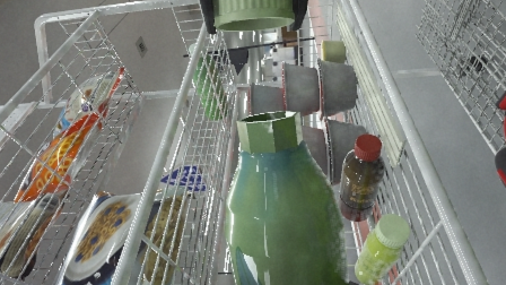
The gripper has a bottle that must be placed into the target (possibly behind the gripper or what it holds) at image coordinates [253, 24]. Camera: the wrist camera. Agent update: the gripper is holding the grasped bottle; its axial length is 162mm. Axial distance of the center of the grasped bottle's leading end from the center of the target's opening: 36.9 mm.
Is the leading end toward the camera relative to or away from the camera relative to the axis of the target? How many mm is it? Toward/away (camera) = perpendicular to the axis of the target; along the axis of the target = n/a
Can't tell exactly from this view: probably between 4 mm toward and 8 mm away. I'd look again from closer, or from another side.
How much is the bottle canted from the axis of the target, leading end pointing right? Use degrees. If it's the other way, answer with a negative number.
-3
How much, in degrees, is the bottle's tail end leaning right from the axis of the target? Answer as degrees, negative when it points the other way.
3
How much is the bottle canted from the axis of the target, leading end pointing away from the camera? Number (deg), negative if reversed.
1
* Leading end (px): [268, 116]
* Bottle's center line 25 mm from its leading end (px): [276, 172]
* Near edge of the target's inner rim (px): [252, 18]
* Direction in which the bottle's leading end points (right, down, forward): [-0.14, -0.97, -0.18]
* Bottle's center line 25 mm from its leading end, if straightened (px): [273, 172]
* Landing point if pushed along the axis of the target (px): [259, 24]
